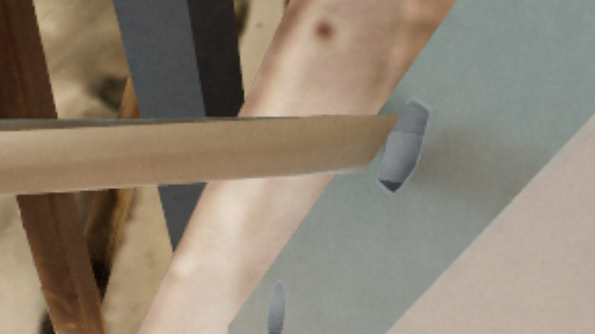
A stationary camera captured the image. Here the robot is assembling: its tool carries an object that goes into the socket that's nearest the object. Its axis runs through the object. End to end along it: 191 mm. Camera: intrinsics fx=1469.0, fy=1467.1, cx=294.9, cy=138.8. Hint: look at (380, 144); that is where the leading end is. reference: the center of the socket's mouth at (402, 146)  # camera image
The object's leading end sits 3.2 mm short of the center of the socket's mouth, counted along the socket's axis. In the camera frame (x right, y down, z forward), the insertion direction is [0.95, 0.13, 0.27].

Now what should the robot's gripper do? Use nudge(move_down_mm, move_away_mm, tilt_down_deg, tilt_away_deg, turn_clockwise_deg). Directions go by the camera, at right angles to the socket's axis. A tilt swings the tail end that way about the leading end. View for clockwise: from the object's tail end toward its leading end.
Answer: nudge(0.0, 1.9, -9, 3, 0)
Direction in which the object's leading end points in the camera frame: [0.95, -0.03, 0.31]
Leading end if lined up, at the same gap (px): (375, 143)
